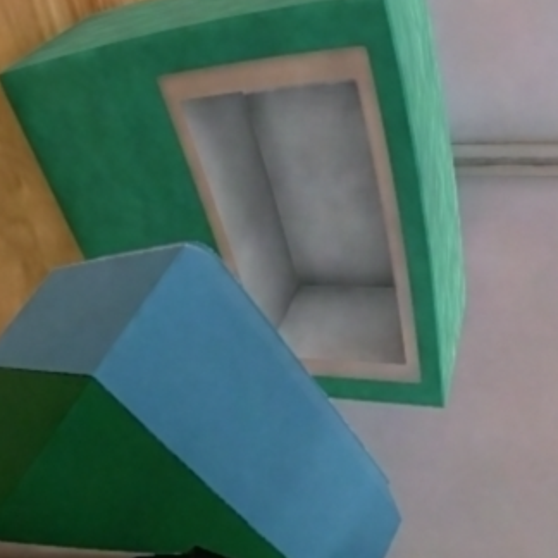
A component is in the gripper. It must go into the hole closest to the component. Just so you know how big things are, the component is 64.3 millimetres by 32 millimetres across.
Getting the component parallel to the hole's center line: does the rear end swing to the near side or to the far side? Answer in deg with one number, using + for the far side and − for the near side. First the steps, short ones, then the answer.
Leading end at (253, 379)
20 mm back along its center line: (191, 484)
If it were straight, that would be at (204, 478)
The difference has a component of 14.3 px to the far side
At about 3.18 px/mm, that's 14.3 / 3.18 = 4.5 mm
Its rear end leans asin(4.5 / 20) = 13° that way, so its leading end points to the near side
=> -13
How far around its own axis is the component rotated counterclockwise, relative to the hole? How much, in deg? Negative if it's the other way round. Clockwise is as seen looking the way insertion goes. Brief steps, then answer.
Across its leading end, its midline runs from (138, 244) to (336, 477)
Matched to the hole, that would run from (181, 244) to (300, 468)
So it's rolled about 16° counterclockwise
=> 16
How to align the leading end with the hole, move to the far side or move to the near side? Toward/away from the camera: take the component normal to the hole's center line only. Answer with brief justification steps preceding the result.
Leading end at (253, 379), hole at (304, 241)
Gap along the axis ≈ 40.3 mm
Pushed straight in, it lands at (321, 236)
Its miss has a component of 11.8 px to the near side
Scale that way ≈ 3.81 px/mm
Offset = 11.8 / 3.81 = 3.1 mm
=> far side
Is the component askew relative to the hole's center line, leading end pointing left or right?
right
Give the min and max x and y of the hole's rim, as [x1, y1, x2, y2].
[178, 78, 406, 364]
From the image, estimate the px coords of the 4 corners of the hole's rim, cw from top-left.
(178, 100), (355, 78), (406, 364), (266, 355)
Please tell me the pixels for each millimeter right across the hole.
4.9
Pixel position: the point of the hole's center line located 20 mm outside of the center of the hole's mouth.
(274, 303)
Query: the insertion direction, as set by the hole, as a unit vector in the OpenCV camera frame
[0.43, -0.67, 0.61]
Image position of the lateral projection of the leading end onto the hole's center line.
(233, 382)
